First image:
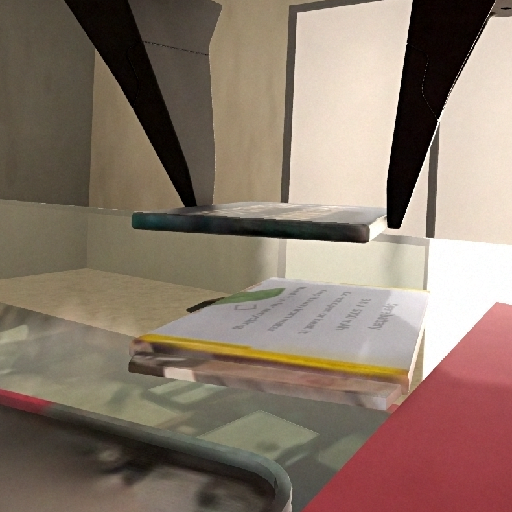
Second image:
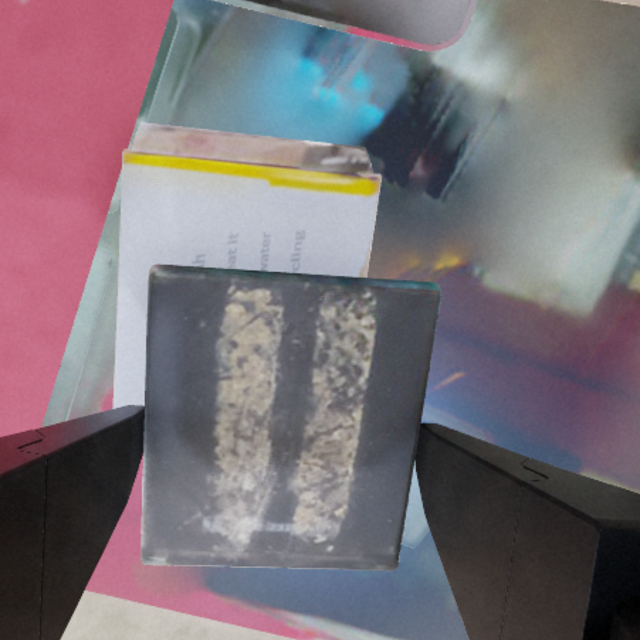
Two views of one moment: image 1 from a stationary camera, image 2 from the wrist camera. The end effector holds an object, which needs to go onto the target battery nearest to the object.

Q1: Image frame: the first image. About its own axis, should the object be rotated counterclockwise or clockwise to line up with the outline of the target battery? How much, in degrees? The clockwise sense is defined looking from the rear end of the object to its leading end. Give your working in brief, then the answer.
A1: Across its leading end, its midline runs from (202, 218) to (388, 228)
Matched to the target battery, that would run from (203, 218) to (388, 229)
So it's rolled about 1° counterclockwise
=> Clockwise, 1°
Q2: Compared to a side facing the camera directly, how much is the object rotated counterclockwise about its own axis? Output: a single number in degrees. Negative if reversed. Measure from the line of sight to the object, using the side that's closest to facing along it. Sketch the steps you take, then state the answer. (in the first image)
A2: Across its leading end, its midline runs from (202, 218) to (388, 228)
Square to the camera, that would run from (191, 221) to (387, 226)
So it's rolled about 18° clockwise
=> -18
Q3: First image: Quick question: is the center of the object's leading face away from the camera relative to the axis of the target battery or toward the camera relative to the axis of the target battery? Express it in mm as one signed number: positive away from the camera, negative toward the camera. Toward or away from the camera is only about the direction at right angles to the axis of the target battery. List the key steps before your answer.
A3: The first image: leading end at (291, 223), target battery at (317, 308)
The second image: leading end at (284, 422), target battery at (239, 320)
Let g be the gap along the axis, d the offset away from the first image's camera, and s the offset to the right in the first image
s ≈ -8.7 mm
In the first image it looks 25.6 mm out along the axis: 0.97 g + 0.24 d + 0.01 s = 25.6
In the second image it looks 21.0 mm out along the axis: 0.52 g + 0.8 d + 0.29 s = 21.0
Solving: g = 22.9 mm, d = 14.5 mm
=> +14.5
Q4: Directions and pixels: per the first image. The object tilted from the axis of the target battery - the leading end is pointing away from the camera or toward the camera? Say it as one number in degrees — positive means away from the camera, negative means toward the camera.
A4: +1
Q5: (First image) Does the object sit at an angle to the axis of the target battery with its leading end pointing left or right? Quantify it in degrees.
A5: Right, 1°
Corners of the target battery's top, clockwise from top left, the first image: (126, 339), (270, 275), (433, 290), (413, 375)
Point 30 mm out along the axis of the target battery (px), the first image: (322, 203)
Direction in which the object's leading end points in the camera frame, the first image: [-0.04, 1.00, 0.03]
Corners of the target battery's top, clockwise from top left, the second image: (118, 151), (383, 176), (340, 463), (109, 450)
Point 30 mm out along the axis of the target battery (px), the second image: (228, 397)
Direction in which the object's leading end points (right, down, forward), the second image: [-0.07, -0.29, 0.95]
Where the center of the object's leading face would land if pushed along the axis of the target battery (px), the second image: (285, 362)
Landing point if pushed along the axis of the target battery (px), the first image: (288, 296)
